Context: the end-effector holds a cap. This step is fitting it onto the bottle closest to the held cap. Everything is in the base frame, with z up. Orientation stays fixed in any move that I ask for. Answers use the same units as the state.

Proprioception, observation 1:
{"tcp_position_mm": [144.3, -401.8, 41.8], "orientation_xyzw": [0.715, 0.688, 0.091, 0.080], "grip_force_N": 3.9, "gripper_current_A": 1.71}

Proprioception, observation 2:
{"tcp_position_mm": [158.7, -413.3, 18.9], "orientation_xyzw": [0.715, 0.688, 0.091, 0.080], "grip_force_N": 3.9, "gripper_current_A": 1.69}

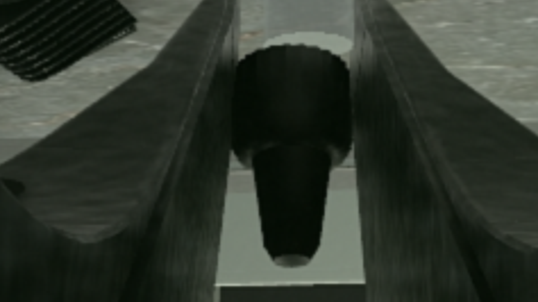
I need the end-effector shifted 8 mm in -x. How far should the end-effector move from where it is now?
[-8.0, 0.0, 0.0]
